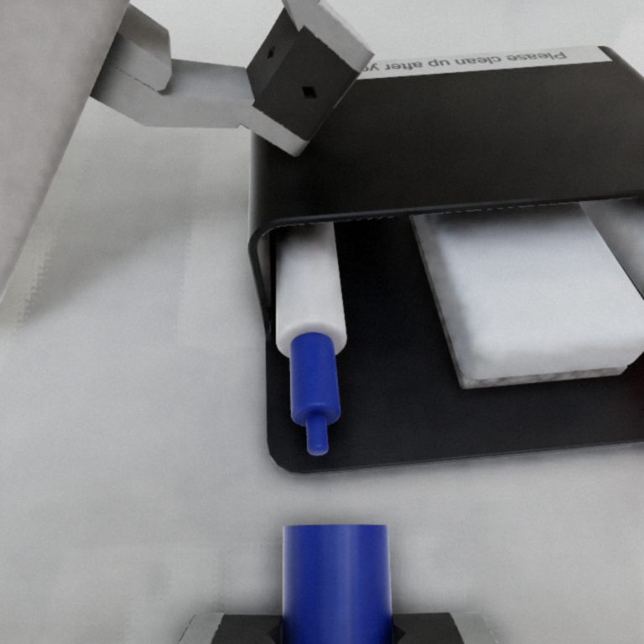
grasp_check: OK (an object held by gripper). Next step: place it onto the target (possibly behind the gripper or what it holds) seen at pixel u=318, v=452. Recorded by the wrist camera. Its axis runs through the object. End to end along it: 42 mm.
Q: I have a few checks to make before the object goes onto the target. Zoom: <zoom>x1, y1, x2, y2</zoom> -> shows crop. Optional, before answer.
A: <zoom>160, 324, 480, 644</zoom>
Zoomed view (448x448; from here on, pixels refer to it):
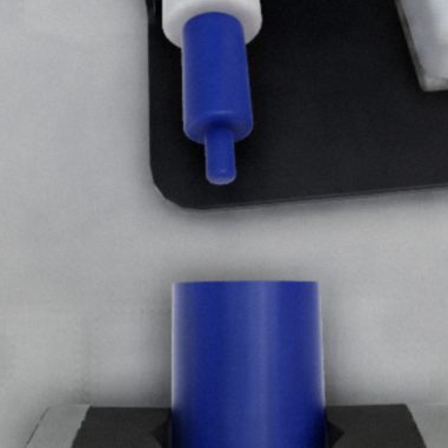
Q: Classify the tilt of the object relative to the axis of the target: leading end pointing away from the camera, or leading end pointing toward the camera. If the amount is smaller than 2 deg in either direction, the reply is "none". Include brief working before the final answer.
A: If it were straight, the object would be seen about 77° from end-on
It's seen about 88° from end-on
Its tail end leans 88 - 77 = 11° away from the camera, so its leading end points toward the camera
So: toward
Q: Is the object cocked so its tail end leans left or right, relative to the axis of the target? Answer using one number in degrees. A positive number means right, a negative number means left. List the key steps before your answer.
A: Leading end at (245, 283)
10 mm back along its center line: (247, 372)
If it were straight, that would be at (254, 371)
The difference has a component of 6.4 px left
At about 8.26 px/mm, that's 6.4 / 8.26 = 0.8 mm
Its tail end leans asin(0.8 / 10) = 5° that way, so its leading end points right
So: -5
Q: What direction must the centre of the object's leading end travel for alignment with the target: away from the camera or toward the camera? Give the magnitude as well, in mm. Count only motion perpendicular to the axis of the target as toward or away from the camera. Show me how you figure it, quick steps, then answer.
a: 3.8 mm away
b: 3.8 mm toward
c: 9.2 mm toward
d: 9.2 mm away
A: Leading end at (245, 283), target at (221, 180)
Gap along the axis ≈ 15.4 mm
Pushed straight on, it lands at (235, 169)
Its miss has a component of 9.9 px toward the camera
Scale that way ≈ 2.64 px/mm
Offset = 9.9 / 2.64 = 3.8 mm
So: a
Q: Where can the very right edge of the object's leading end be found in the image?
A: (319, 282)
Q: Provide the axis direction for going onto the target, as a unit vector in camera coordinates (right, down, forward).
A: [-0.08, -0.79, 0.61]
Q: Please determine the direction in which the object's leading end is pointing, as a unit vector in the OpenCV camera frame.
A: [-0.01, -0.90, 0.43]
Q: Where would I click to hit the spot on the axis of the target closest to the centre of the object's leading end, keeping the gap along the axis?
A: (230, 291)
